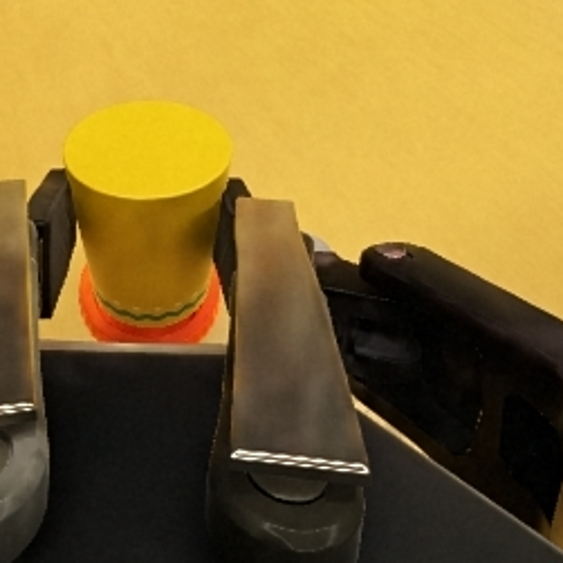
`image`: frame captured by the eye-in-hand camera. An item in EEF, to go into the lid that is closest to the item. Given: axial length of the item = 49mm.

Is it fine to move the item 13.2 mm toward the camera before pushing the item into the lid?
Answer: No. That move goes the wrong way. Swing the item's top 11° toward the camera, pivoting on its lower end. Shift the item 13.2 mm away from the camera. Then guide it straight in.

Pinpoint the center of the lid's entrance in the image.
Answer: (149,280)

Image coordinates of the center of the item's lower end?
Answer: (151,278)

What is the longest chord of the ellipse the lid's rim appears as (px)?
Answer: 113

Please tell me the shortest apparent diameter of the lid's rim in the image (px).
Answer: 101

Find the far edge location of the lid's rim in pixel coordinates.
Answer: (149,233)

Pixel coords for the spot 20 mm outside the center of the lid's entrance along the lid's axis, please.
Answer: (149,248)

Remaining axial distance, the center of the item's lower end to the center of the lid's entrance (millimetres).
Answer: 24.0 mm

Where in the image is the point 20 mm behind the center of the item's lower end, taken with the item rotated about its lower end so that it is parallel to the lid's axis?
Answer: (150,239)

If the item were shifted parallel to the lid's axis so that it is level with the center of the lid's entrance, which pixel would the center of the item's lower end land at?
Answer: (151,317)
